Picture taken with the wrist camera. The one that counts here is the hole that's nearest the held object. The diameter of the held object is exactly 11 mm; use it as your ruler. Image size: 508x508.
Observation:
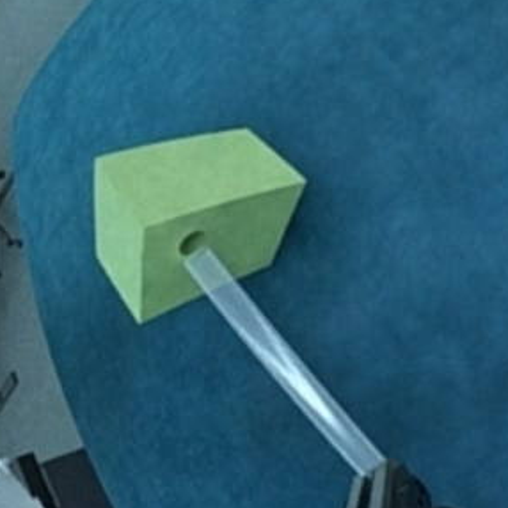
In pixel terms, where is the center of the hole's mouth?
(192, 243)

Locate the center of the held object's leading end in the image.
(196, 255)

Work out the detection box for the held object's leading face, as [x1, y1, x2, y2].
[184, 245, 208, 265]

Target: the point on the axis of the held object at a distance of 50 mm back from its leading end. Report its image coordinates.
(280, 360)

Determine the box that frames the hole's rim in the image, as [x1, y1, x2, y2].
[179, 230, 206, 255]

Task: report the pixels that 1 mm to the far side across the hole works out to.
1.5

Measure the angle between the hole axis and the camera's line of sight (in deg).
56°

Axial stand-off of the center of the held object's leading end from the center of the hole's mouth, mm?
3 mm

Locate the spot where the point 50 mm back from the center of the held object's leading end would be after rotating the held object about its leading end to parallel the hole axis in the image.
(280, 356)

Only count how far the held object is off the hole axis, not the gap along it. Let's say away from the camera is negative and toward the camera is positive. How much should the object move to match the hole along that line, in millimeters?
+3 mm

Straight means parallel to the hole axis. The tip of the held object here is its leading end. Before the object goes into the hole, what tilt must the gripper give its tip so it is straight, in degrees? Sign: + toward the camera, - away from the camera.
-14°

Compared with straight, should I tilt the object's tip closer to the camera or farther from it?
Farther from the camera.
